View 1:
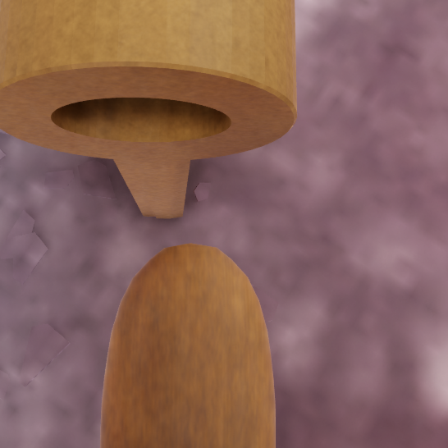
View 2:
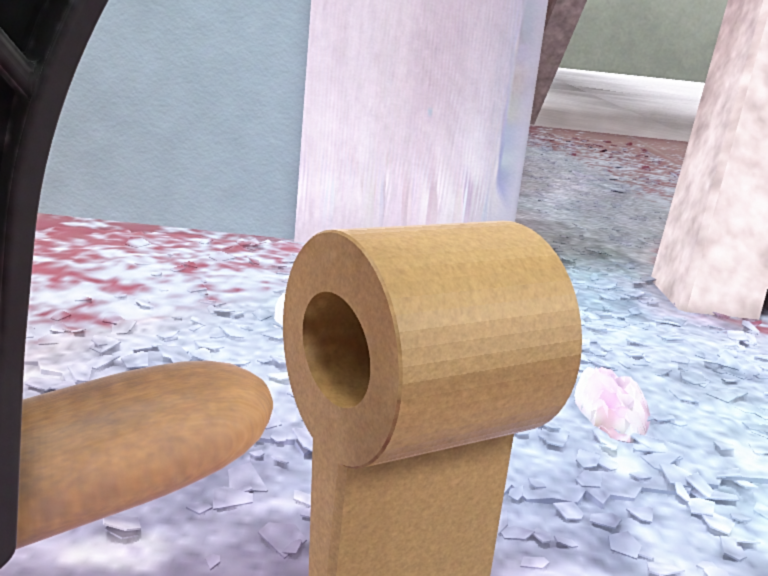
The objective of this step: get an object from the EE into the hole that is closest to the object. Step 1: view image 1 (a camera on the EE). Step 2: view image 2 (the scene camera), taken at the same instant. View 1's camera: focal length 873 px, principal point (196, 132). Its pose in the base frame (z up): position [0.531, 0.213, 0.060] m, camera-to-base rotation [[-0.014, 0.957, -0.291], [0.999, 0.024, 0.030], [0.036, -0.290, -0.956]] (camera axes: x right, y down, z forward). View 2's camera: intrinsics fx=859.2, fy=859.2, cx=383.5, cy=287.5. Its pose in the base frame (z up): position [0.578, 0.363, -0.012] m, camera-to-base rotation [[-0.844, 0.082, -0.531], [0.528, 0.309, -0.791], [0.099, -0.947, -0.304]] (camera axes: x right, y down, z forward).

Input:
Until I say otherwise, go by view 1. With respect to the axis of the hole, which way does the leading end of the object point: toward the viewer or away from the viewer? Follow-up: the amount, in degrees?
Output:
9 deg toward
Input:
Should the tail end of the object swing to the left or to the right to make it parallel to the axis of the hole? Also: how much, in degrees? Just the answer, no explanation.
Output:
1 deg left
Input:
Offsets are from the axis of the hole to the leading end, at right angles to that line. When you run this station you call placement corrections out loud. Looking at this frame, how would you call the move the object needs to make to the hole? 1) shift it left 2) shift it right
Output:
1
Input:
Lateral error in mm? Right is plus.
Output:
9.1 mm
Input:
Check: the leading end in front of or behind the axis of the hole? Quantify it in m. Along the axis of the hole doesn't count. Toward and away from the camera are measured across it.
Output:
0.0036 m behind
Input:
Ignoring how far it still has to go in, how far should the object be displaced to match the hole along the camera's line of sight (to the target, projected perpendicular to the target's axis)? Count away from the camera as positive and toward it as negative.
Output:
-3.6 mm
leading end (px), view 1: (191, 243)
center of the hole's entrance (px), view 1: (141, 121)
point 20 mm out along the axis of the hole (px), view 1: (137, 235)
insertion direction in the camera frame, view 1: [0.01, -0.96, 0.29]
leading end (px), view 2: (267, 393)
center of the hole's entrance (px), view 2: (334, 349)
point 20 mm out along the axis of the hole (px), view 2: (252, 360)
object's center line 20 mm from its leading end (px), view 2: (173, 423)
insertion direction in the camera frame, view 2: [0.84, -0.08, 0.53]
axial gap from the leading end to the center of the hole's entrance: 0.0205 m
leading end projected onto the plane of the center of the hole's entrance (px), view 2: (352, 379)
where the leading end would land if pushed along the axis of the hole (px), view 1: (193, 128)
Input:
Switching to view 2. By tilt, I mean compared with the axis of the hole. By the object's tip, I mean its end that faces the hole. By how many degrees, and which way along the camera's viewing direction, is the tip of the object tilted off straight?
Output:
4° toward the camera
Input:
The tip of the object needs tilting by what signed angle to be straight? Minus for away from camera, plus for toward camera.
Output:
-4°
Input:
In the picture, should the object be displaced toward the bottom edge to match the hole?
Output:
No
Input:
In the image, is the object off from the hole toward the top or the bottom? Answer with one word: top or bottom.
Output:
bottom
